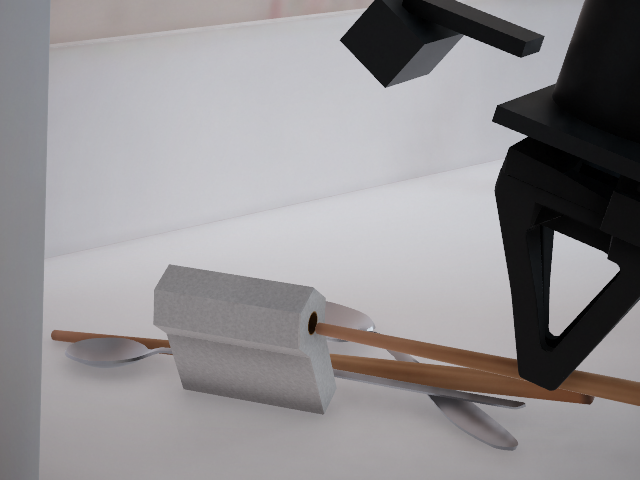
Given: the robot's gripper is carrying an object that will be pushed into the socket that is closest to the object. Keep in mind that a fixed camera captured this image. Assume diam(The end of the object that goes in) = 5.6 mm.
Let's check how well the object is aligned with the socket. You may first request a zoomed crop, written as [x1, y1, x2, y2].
[300, 270, 400, 370]
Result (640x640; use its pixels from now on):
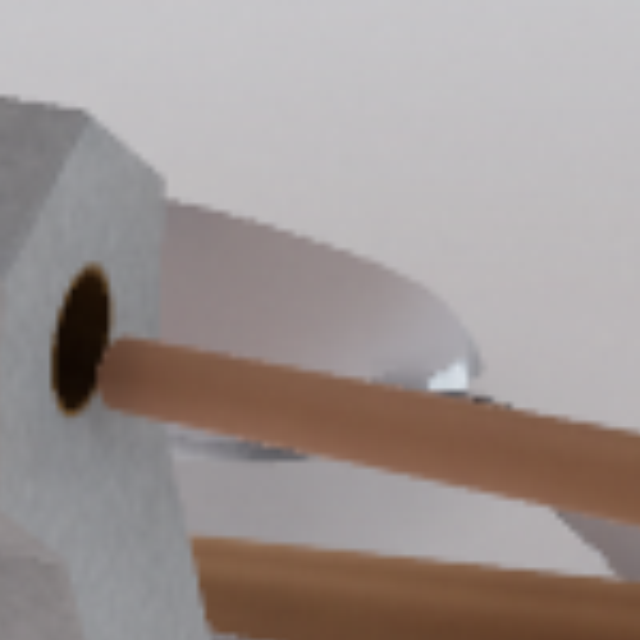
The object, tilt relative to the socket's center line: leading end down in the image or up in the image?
up
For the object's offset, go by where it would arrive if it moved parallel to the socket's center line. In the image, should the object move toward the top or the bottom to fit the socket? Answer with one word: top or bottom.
top
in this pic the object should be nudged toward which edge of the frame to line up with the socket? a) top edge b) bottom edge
a
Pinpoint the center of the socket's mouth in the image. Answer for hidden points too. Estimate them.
[81, 340]
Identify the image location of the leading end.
[107, 370]
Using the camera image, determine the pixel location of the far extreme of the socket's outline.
[107, 345]
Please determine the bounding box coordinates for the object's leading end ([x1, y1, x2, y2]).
[92, 332, 123, 408]
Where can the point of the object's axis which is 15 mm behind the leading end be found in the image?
[341, 418]
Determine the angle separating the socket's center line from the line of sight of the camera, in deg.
69
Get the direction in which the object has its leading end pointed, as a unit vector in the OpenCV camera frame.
[-0.91, -0.17, 0.37]
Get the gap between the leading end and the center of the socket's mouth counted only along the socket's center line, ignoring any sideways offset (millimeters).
1.7
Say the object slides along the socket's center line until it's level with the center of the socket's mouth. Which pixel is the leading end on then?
[81, 366]
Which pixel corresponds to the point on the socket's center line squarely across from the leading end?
[107, 345]
